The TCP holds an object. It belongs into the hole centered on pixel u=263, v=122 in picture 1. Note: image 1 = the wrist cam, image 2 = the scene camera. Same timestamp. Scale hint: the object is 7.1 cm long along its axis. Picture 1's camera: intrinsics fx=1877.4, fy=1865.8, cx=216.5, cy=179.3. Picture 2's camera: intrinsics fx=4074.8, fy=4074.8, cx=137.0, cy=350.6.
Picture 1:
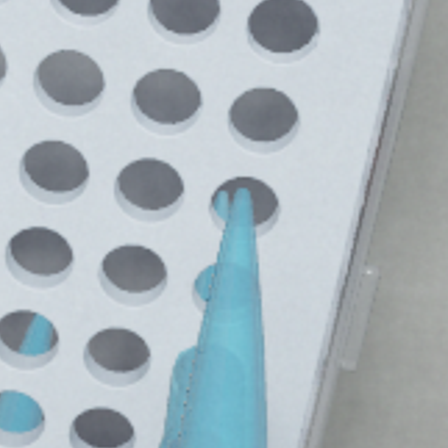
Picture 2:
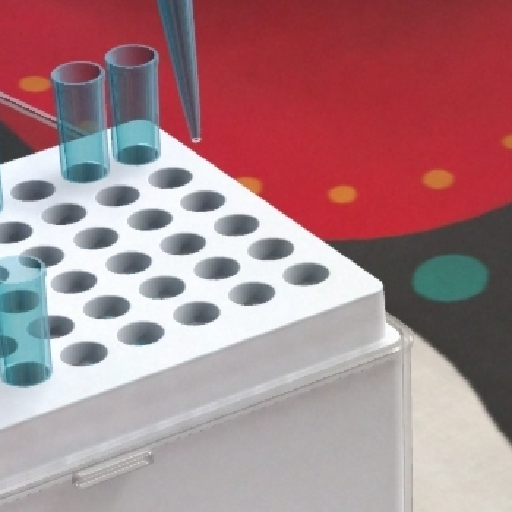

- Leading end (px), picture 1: (242, 195)
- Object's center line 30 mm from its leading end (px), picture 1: (228, 376)
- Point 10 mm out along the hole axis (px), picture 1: (261, 156)
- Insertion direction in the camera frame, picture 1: [0.04, -0.38, 0.92]
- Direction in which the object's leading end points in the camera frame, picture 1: [0.05, -0.47, 0.88]
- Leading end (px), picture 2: (196, 139)
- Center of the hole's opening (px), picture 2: (195, 313)
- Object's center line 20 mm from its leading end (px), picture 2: (178, 29)
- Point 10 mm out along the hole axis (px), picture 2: (192, 258)
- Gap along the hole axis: 29.4 mm
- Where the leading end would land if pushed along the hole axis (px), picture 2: (206, 301)
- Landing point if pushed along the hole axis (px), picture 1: (249, 89)
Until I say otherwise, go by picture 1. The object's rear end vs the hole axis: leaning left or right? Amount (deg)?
0°
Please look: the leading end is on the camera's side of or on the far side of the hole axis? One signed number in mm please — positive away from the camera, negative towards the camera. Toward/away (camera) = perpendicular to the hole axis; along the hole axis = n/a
-3.7
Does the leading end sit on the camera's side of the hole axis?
Yes
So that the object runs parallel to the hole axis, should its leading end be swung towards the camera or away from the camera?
Away
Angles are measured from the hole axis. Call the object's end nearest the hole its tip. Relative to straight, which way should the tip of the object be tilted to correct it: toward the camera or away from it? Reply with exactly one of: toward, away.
away
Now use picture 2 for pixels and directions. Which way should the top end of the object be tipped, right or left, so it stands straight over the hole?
It should be tipped right.
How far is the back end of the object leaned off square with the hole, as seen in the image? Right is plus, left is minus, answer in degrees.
-5°
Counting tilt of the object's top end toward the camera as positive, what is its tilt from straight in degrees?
3°
